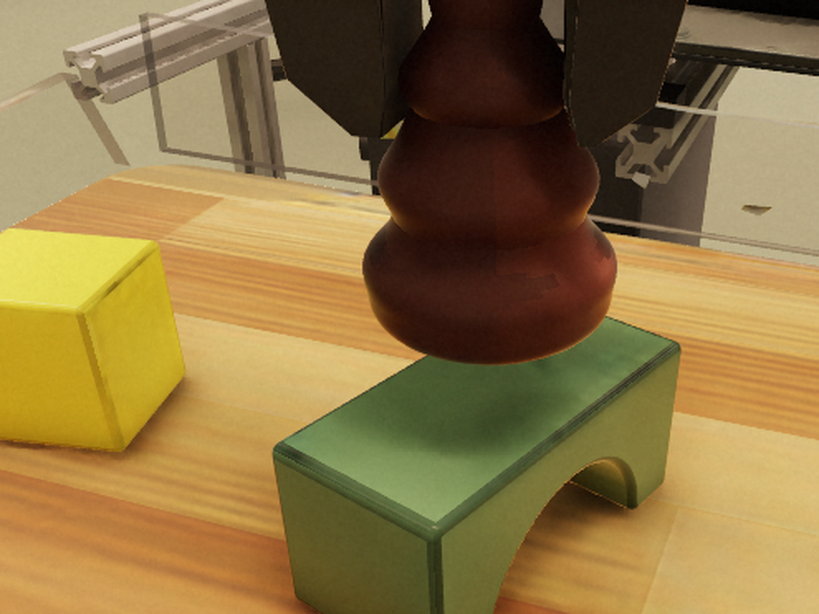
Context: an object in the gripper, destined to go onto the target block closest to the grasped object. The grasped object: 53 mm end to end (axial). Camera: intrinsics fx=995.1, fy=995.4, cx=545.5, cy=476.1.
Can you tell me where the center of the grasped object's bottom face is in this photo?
[491, 316]
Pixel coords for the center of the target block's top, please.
[494, 387]
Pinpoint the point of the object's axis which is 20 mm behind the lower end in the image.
[488, 173]
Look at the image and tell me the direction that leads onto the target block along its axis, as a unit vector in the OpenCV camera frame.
[-0.03, 0.80, 0.60]
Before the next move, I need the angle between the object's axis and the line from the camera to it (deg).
61.5
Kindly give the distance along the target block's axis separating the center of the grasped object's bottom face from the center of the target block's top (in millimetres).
12.9
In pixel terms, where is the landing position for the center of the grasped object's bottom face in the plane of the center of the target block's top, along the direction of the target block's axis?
[492, 395]
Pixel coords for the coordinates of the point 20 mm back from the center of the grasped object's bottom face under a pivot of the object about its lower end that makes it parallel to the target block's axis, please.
[490, 173]
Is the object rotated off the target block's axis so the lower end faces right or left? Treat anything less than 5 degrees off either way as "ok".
ok
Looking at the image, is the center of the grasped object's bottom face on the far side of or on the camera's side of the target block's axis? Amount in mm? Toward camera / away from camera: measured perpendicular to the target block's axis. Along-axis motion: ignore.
2.2 mm to the camera's side
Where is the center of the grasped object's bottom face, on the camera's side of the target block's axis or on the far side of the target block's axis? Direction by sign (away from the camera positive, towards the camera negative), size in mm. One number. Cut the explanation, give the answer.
-2.2
